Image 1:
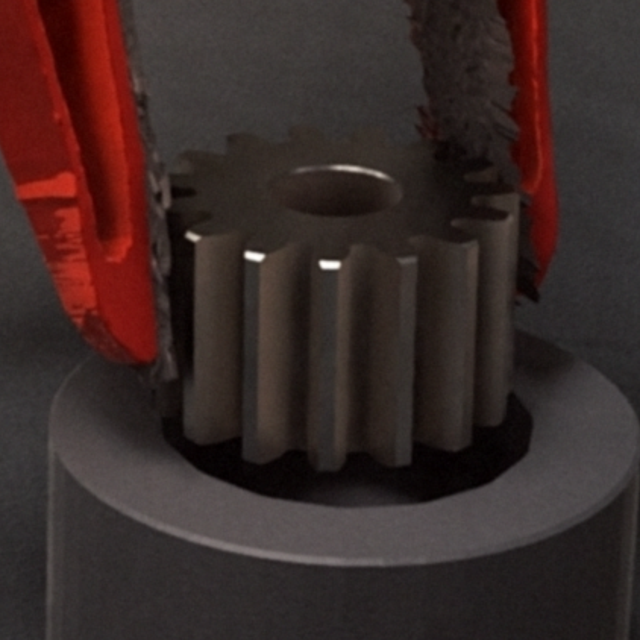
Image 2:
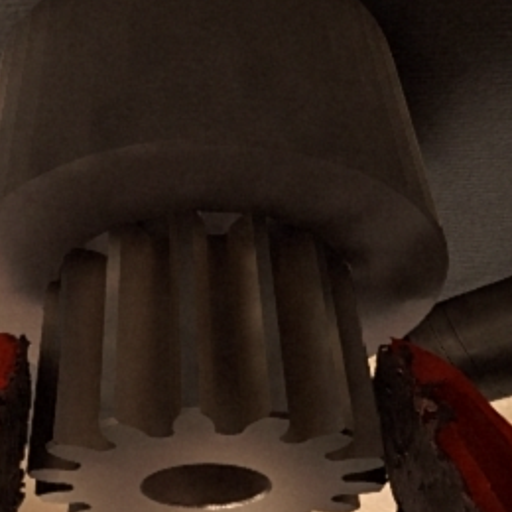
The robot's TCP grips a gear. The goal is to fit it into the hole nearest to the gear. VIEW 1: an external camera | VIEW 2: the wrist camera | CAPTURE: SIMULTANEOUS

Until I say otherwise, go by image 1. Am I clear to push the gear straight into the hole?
No. Move the gear 2.1 mm to the right and 2.7 mm nearer to the camera. Then guide it straight in.
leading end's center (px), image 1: [330, 394]
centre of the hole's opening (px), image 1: [346, 420]
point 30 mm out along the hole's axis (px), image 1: [357, 184]
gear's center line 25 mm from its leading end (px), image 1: [334, 195]
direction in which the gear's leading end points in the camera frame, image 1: [-0.04, 0.91, 0.41]
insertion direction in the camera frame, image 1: [-0.06, 0.90, 0.43]
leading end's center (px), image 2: [198, 302]
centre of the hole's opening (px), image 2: [200, 301]
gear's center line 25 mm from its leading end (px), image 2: [205, 482]
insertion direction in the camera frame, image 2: [0.01, -0.78, 0.62]
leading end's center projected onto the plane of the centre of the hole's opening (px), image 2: [197, 289]
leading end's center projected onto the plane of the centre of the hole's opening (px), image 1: [329, 409]

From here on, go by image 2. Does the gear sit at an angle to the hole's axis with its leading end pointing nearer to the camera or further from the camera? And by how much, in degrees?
further, 2°
